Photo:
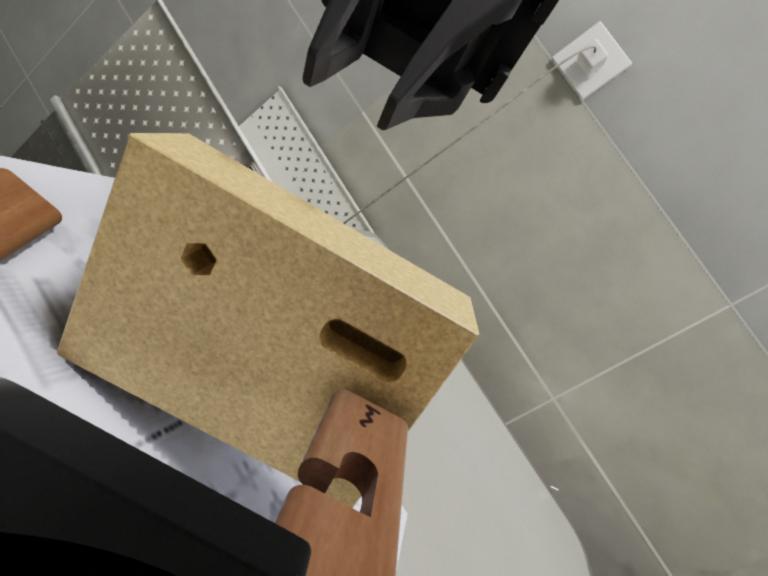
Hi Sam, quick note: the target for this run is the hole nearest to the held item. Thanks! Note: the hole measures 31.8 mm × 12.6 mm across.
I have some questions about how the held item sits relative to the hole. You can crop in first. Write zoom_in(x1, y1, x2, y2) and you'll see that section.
zoom_in(140, 126, 590, 576)
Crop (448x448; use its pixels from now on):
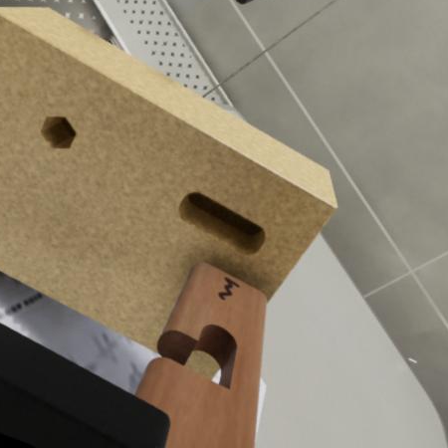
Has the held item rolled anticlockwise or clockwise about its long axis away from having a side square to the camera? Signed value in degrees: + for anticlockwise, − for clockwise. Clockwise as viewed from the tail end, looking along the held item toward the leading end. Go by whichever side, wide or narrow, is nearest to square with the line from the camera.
-14
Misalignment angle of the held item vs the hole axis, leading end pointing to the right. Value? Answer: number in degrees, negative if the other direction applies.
1
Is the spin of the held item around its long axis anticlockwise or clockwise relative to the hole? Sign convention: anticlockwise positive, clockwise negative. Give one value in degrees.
3
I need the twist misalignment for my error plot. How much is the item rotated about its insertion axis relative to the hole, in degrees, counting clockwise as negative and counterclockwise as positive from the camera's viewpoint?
3°
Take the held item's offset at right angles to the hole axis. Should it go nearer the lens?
Yes
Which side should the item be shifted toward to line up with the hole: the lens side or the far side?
the lens side
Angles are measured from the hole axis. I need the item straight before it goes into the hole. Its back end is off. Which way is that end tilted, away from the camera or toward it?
Toward the camera.
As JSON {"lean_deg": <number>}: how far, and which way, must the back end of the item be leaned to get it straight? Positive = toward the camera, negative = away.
{"lean_deg": -6}
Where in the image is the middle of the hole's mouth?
(221, 224)
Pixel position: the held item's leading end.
(227, 288)
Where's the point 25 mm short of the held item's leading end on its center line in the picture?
(216, 331)
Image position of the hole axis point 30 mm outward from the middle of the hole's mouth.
(206, 272)
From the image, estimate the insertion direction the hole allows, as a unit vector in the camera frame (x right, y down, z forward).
[0.10, -0.32, 0.94]
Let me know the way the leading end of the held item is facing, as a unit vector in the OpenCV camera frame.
[0.10, -0.23, 0.97]
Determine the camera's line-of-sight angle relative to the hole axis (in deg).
28
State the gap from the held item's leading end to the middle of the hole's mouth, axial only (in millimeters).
6.3
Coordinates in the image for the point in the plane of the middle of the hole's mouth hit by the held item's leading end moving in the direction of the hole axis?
(230, 278)
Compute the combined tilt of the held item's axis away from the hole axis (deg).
6
